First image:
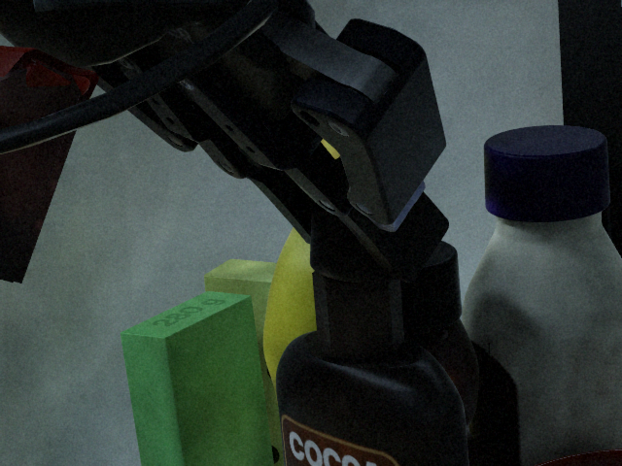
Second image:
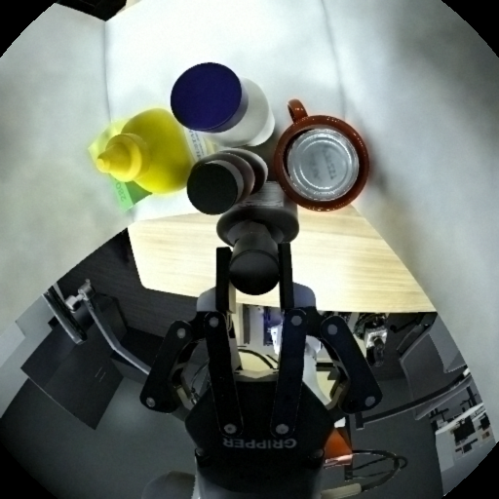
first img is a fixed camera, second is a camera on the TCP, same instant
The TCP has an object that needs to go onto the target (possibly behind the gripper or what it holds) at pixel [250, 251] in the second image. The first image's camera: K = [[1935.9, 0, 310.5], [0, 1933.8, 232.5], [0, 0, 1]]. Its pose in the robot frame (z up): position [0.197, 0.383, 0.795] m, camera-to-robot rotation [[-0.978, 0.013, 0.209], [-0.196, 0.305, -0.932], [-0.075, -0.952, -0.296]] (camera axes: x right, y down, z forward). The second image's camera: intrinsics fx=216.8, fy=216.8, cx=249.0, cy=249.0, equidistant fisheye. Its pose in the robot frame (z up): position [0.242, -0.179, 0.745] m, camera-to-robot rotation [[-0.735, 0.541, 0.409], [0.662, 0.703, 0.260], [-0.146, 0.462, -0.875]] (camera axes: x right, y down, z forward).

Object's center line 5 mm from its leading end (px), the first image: (363, 249)
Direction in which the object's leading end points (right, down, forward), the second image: [0.06, -0.40, 0.91]
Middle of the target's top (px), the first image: (356, 269)
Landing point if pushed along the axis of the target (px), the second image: (256, 252)
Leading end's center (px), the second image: (255, 253)
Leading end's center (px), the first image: (362, 265)
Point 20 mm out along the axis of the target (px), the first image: (351, 203)
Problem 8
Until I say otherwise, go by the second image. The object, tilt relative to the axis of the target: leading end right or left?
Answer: Left
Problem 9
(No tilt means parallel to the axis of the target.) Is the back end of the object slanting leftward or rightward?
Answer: It slants rightward.
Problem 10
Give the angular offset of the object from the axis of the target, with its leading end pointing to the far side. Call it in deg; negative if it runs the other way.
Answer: 5
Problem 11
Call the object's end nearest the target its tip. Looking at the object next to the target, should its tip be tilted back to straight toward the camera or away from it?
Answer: Its tip should be tilted back toward the camera.
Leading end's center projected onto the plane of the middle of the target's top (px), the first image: (363, 272)
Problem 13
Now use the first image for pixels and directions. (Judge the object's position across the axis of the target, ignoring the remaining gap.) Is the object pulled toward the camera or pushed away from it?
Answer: pulled
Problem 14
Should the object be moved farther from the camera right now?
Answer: Yes
